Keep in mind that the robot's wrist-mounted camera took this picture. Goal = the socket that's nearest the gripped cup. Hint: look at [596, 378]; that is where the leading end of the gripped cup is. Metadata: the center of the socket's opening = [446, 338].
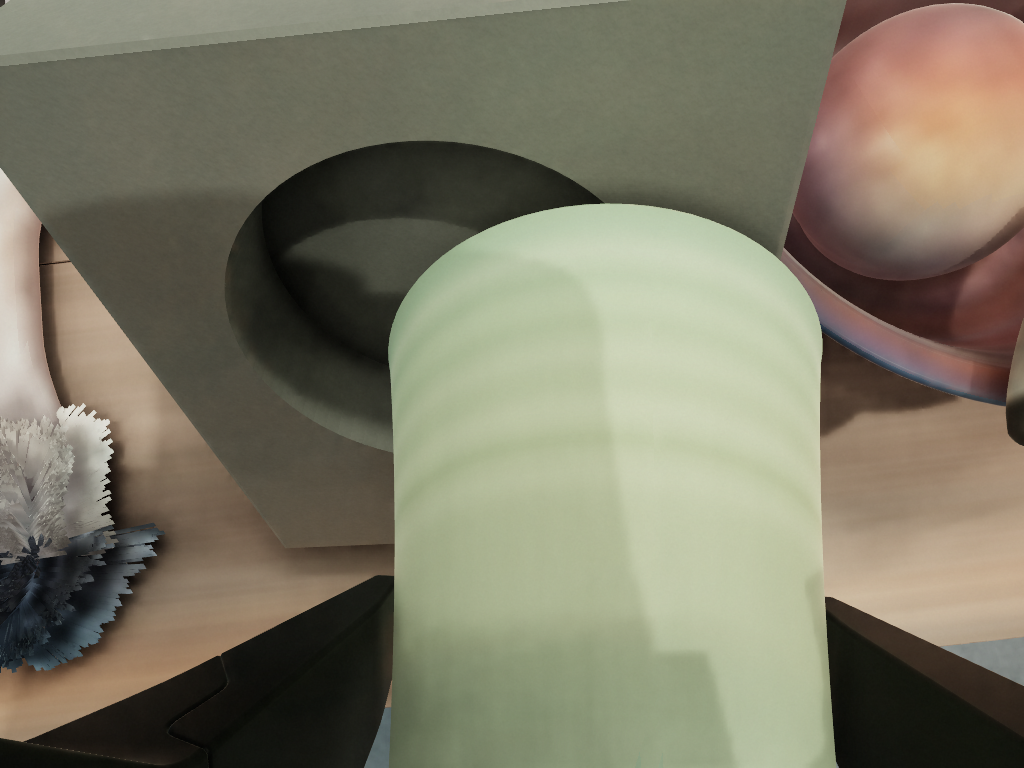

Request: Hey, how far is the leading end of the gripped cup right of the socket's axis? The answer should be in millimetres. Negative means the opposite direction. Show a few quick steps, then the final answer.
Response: Leading end at [596, 378], socket at [446, 338]
Gap along the axis ≈ 5.1 mm
Pushed straight in, it lands at [594, 359]
Its miss has a component of 148.2 px right
Scale that way ≈ 5.15 px/mm
Offset = 148.2 / 5.15 = 28.8 mm
Answer: 28.8
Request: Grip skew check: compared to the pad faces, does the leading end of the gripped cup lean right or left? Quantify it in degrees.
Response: Right, 1 degree
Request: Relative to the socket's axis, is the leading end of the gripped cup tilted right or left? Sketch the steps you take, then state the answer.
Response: Leading end at [596, 378]
50 mm back along its center line: [601, 642]
If it were straight, that would be at [624, 641]
The difference has a component of 22.5 px left
At about 7.03 px/mm, that's 22.5 / 7.03 = 3.2 mm
Its back end leans asin(3.2 / 50) = 4° that way, so its leading end points right
Answer: Right
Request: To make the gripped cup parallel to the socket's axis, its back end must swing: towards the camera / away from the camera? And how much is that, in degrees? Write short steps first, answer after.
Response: If it were straight, the gripped cup would be seen about 49° from end-on
It's seen about 49° from end-on
Its back end leans 49 - 49 = 0°
Answer: 0 degrees
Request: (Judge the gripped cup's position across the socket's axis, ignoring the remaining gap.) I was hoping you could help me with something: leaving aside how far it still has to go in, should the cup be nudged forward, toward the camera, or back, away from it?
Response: forward
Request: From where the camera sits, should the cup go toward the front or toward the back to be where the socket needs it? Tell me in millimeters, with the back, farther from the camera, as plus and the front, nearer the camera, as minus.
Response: -6.0 mm
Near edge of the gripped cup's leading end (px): [619, 200]
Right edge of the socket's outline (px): [658, 337]
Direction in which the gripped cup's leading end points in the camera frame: [0.07, -0.76, 0.65]
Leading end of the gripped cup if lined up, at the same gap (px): [444, 358]
